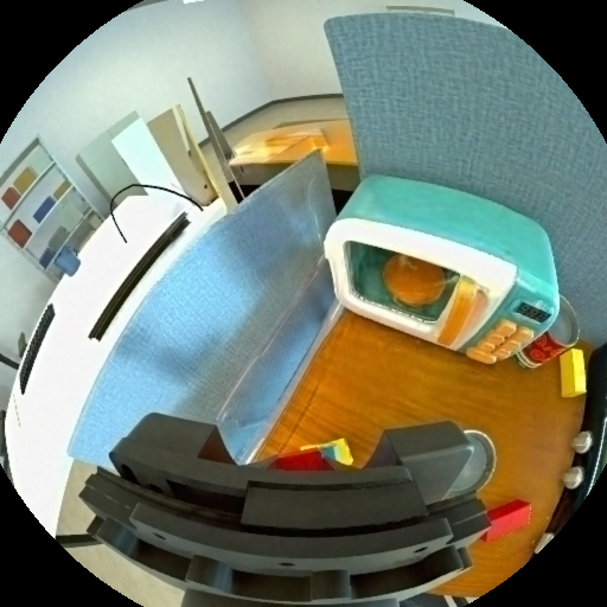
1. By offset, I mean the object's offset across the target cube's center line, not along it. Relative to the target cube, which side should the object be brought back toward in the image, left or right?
Right

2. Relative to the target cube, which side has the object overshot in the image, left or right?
Left
